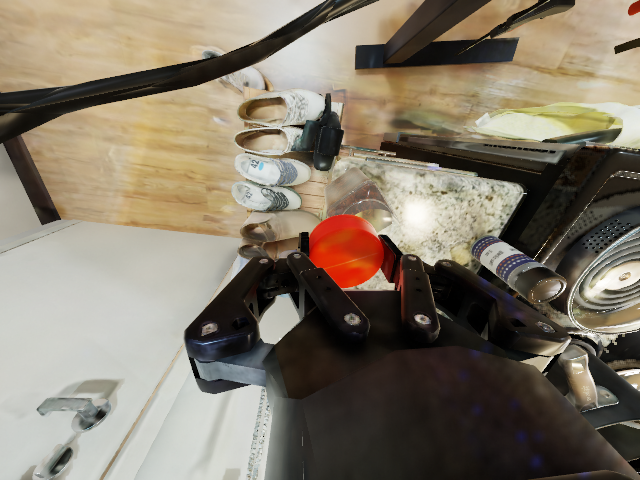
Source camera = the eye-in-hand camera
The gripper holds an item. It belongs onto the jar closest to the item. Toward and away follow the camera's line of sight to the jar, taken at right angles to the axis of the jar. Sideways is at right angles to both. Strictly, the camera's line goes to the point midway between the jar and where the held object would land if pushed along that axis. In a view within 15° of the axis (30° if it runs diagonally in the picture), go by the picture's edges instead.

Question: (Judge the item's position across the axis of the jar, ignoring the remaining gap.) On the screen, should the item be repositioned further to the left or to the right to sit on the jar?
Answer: It should be repositioned further to the right.

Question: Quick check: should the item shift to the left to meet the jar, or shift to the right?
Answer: It should shift to the right.

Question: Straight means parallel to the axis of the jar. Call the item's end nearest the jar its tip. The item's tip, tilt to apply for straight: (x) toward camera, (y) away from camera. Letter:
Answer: y

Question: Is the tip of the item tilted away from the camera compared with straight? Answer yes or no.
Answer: no
